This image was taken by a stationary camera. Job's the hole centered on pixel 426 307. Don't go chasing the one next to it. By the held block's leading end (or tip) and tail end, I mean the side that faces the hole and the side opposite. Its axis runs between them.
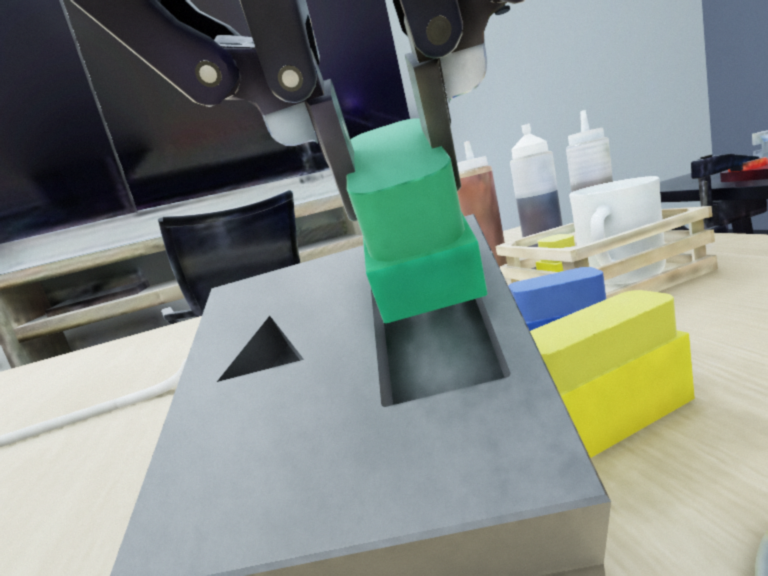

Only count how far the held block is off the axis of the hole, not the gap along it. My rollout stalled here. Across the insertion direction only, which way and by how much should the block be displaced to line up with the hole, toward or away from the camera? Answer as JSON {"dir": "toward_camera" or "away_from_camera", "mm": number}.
{"dir": "toward_camera", "mm": 19.9}
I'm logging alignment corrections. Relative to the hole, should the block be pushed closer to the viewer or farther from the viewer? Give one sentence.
It should be pushed closer to the viewer.
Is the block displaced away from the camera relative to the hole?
Yes
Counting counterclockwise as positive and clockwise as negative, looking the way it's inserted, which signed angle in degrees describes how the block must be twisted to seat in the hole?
-1.6°
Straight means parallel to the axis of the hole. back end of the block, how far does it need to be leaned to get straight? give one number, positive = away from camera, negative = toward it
-5.9°
